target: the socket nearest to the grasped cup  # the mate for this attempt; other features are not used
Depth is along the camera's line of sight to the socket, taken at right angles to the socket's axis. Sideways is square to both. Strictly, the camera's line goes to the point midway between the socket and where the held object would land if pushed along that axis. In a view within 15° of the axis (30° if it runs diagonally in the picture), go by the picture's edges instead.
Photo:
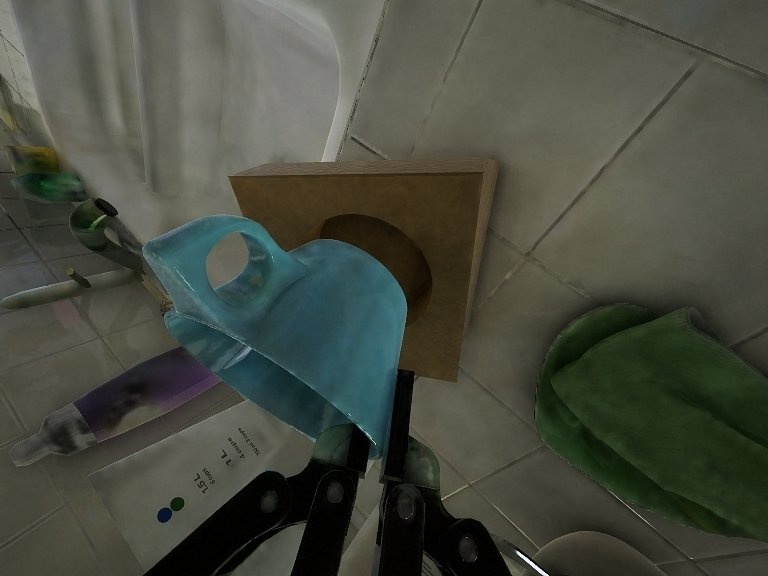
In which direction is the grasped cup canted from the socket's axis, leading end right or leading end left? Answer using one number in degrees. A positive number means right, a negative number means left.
4

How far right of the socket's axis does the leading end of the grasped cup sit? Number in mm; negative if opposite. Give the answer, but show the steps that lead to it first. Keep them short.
Leading end at [351, 289], socket at [363, 281]
Gap along the axis ≈ 12.2 mm
Pushed straight in, it lands at [358, 277]
Its miss has a component of 5.7 px left
Scale that way ≈ 1.72 px/mm
Offset = 5.7 / 1.72 = 3.3 mm
=> -3.3

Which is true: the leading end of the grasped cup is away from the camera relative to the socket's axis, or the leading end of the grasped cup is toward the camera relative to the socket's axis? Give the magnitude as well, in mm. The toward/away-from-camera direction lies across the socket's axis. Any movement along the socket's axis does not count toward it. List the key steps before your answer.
Leading end at [351, 289], socket at [363, 281]
Gap along the axis ≈ 12.2 mm
Pushed straight in, it lands at [358, 277]
Its miss has a component of 0.8 px toward the camera
Scale that way ≈ 1.33 px/mm
Offset = 0.8 / 1.33 = 0.6 mm
=> Toward, 0.6 mm

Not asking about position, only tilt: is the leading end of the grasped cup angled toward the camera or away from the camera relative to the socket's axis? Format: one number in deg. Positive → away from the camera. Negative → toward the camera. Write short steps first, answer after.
Leading end at [351, 289]
50 mm back along its center line: [293, 366]
If it were straight, that would be at [307, 360]
The difference has a component of 15.4 px away from the camera
At about 1.3 px/mm, that's 15.4 / 1.3 = 11.8 mm
Its rear end leans asin(11.8 / 50) = 14° that way, so its leading end points toward the camera
=> -14

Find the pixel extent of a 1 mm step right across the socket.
1.7

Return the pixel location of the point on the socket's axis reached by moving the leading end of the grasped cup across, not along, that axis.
[355, 293]
